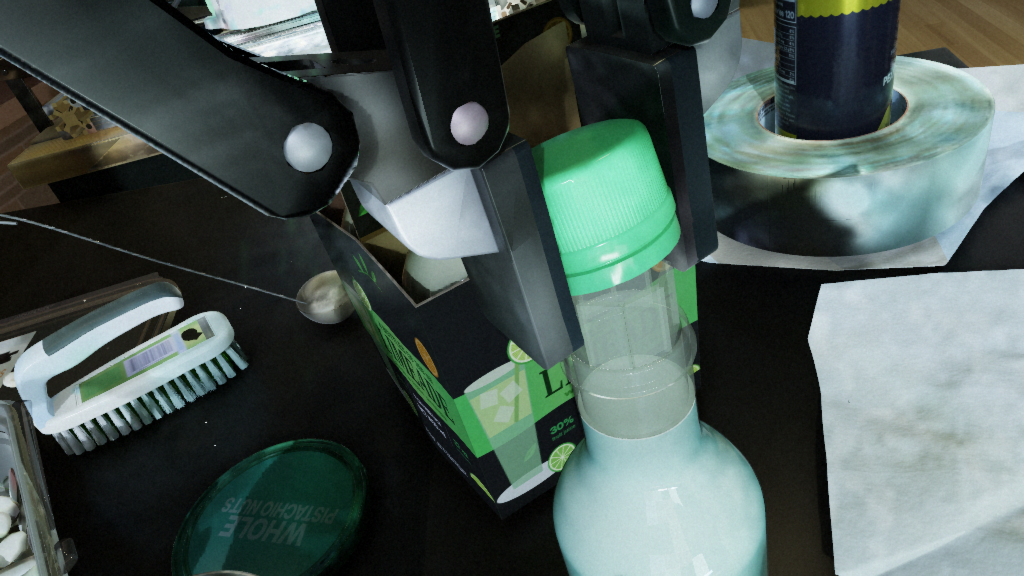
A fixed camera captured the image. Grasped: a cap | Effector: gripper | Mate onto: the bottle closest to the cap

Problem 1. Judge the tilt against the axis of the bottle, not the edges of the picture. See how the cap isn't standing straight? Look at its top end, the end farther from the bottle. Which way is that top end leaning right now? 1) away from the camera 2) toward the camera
1
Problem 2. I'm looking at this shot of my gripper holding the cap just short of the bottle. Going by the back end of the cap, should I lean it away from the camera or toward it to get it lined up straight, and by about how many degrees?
Toward the camera, 10°
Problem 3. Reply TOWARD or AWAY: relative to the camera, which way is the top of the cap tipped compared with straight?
AWAY
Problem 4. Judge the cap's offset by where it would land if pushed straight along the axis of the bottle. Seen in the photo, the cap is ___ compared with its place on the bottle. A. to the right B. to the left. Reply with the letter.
B
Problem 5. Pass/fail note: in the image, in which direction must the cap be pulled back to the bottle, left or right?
Right
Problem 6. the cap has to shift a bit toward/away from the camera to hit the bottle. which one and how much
away, 6 mm
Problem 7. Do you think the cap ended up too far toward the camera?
Yes
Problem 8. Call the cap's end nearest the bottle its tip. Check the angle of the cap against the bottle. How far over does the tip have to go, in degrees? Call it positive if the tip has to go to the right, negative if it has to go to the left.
-10°
